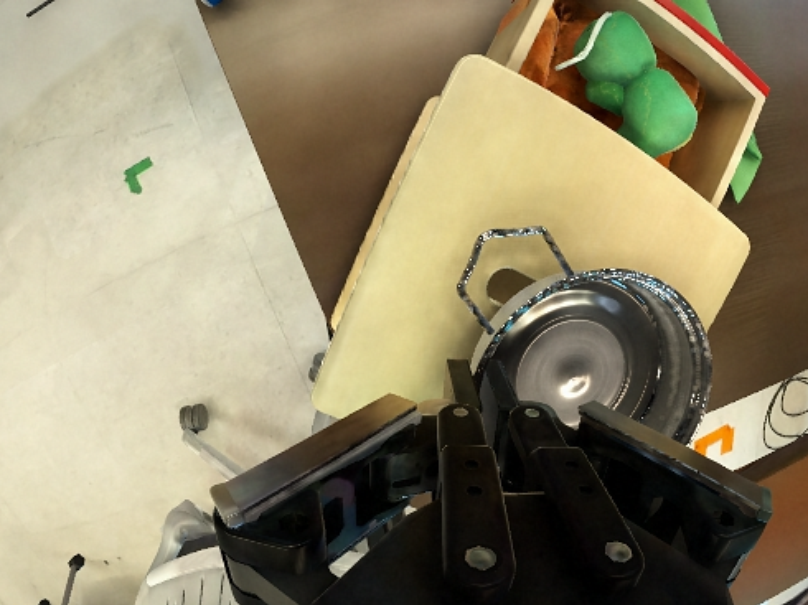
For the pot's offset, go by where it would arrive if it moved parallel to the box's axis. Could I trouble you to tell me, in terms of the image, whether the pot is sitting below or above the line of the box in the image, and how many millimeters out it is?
Below, 25 mm
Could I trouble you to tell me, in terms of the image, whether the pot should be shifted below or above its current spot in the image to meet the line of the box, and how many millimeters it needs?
Above, 25 mm
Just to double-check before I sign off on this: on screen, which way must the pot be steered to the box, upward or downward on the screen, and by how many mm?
Upward, 25 mm
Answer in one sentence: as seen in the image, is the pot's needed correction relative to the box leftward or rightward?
Its needed correction is leftward.
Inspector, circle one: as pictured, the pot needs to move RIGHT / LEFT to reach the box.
Left
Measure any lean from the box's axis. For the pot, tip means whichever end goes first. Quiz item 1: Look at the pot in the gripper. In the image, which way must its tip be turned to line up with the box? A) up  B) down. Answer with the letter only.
A
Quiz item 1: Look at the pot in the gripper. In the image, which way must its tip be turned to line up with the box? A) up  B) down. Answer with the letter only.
A
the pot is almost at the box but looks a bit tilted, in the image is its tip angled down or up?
its tip is angled down.
